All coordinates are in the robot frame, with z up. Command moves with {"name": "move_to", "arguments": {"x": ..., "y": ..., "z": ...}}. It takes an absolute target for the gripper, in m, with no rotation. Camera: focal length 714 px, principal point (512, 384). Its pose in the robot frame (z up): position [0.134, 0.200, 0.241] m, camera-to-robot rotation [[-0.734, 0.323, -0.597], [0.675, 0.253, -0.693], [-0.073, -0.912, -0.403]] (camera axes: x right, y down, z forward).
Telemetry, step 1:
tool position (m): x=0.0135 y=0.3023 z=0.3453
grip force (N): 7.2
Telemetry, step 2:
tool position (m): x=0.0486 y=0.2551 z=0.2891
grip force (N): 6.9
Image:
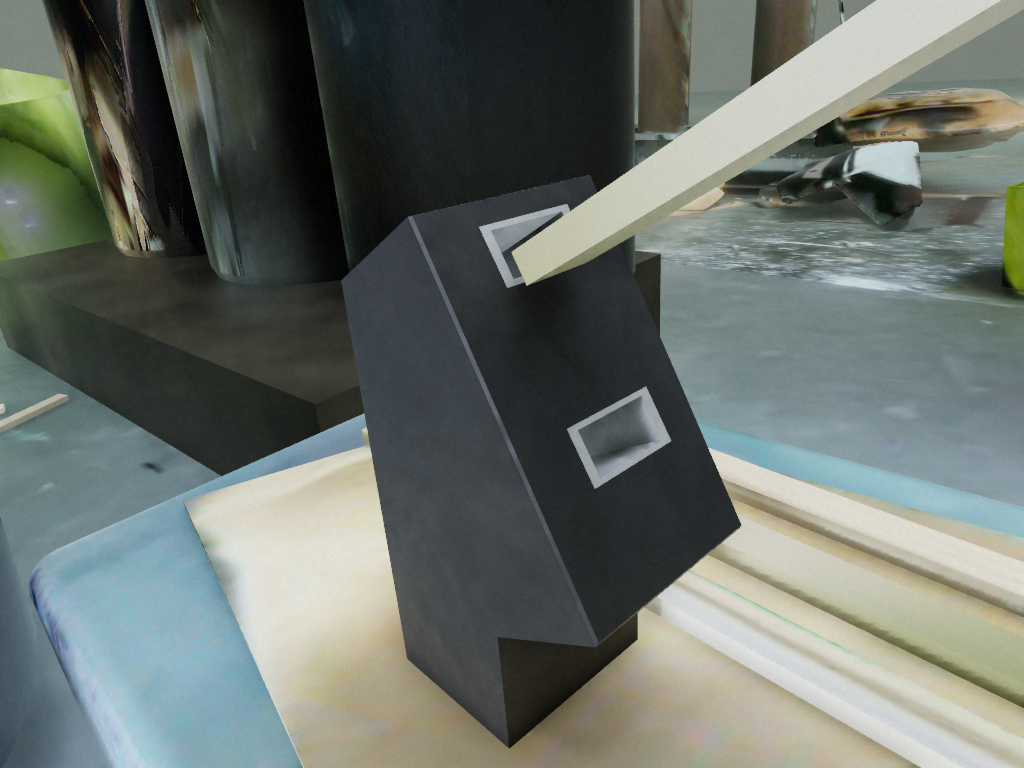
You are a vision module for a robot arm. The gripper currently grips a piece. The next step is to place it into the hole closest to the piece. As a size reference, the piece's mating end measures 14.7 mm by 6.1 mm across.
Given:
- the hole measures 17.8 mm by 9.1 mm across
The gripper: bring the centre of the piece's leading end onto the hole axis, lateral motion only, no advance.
{"name": "move_to", "arguments": {"x": 0.0458, "y": 0.2533, "z": 0.2923}}

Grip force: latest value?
6.9 N
